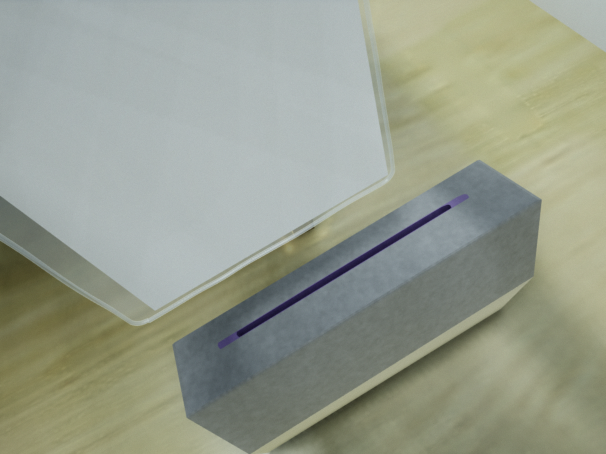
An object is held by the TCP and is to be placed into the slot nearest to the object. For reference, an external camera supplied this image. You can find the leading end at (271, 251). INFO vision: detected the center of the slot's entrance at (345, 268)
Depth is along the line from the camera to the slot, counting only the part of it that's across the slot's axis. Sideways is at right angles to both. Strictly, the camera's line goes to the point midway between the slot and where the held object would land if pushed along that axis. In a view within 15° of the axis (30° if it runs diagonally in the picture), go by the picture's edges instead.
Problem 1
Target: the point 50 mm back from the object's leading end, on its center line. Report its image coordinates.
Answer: (161, 84)
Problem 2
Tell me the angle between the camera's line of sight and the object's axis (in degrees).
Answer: 39°
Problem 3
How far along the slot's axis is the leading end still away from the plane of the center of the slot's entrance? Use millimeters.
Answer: 26 mm
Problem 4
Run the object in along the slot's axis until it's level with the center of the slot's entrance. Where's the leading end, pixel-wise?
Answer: (304, 303)
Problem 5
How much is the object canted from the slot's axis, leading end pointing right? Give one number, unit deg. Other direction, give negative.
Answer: -1
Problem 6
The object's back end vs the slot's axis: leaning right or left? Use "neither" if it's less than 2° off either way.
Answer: neither
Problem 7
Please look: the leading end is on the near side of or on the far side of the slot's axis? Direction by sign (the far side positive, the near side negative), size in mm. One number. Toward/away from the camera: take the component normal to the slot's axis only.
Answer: -4
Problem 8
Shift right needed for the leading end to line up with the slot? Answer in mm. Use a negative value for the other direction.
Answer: 16
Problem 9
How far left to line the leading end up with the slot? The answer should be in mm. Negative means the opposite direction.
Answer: -16
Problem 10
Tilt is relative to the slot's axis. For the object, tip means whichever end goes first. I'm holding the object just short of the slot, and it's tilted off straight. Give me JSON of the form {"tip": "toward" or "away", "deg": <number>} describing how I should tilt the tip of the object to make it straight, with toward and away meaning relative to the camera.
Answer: {"tip": "toward", "deg": 6}
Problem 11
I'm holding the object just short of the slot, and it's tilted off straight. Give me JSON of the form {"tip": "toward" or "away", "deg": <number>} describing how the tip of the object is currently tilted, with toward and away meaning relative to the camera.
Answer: {"tip": "away", "deg": 6}
